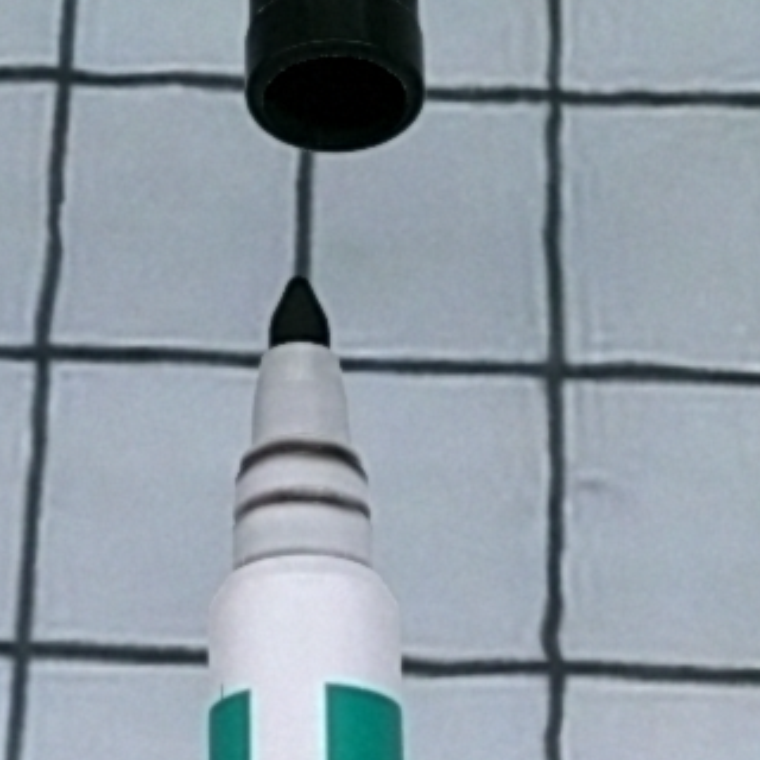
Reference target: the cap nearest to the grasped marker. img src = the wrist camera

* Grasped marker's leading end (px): x=298, y=279
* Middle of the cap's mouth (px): x=335, y=102
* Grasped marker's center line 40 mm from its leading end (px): x=305, y=706
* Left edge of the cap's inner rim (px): x=263, y=103
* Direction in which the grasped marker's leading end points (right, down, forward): [-0.02, -0.96, 0.28]
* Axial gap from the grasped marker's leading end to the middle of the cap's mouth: 15.7 mm
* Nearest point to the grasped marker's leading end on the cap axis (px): x=337, y=256
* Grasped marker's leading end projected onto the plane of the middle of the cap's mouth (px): x=296, y=127

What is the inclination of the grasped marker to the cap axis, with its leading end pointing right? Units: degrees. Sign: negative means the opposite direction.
0

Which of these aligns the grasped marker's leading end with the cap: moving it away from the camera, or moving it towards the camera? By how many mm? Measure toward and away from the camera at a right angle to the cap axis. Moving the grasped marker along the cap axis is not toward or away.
Towards, 3.6 mm

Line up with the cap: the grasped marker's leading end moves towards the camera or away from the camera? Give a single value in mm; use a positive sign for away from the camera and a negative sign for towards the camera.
-3.6

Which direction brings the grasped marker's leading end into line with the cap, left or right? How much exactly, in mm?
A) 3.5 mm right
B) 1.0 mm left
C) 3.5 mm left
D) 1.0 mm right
A

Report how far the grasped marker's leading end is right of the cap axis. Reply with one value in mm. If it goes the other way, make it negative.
-3.5
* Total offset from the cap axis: 5.0 mm
